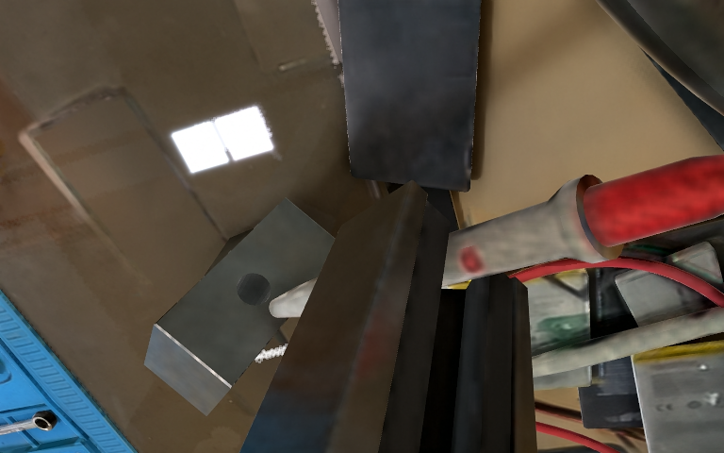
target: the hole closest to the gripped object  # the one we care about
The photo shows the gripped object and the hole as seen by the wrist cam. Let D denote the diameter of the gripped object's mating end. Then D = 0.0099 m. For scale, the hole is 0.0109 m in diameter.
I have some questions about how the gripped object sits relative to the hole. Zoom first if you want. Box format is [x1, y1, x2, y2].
[220, 240, 350, 370]
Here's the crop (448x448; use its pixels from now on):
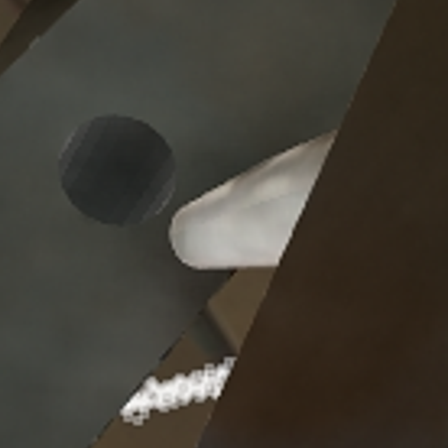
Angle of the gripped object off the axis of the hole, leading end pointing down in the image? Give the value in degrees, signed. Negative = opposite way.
-10
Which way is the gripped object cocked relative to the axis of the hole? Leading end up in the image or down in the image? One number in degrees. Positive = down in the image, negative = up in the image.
-10
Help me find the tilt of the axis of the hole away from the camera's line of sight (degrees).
26°
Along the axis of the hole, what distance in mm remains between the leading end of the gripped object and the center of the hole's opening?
2.2 mm
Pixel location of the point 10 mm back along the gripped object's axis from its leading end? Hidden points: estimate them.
[255, 219]
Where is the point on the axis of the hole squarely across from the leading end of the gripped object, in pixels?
[124, 160]
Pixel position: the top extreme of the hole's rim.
[124, 115]
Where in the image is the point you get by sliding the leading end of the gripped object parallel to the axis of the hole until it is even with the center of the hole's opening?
[193, 243]
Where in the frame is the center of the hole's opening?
[118, 169]
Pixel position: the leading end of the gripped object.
[199, 235]
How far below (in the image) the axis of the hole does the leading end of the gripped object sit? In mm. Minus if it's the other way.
6.0
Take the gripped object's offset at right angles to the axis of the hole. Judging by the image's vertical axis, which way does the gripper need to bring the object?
Up
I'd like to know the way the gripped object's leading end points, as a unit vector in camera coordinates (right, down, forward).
[-0.61, 0.26, 0.75]
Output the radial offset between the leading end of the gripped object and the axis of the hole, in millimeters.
9.7 mm
